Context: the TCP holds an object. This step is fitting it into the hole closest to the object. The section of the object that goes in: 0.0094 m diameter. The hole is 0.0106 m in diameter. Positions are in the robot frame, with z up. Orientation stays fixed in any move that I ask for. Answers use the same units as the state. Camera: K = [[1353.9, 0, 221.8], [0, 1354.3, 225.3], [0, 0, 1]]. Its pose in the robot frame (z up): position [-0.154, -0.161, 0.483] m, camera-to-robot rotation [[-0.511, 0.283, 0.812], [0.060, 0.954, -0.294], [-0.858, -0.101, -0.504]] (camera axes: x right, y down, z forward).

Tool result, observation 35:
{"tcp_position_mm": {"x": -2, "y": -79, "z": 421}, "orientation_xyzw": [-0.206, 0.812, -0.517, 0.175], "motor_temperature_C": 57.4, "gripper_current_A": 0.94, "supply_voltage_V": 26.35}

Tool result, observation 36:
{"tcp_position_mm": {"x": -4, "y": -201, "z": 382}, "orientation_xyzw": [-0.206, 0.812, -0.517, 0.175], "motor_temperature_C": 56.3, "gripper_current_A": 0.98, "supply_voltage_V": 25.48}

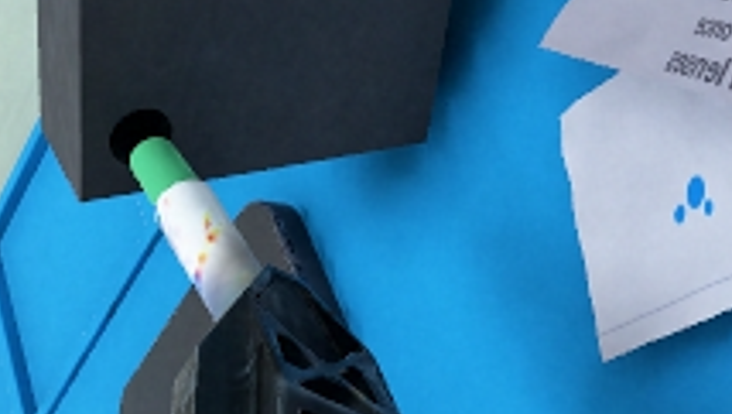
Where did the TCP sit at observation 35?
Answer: {"x": -2, "y": -79, "z": 421}

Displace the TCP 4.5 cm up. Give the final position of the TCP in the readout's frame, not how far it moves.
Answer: {"x": -4, "y": -201, "z": 427}

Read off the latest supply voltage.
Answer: 25.48 V
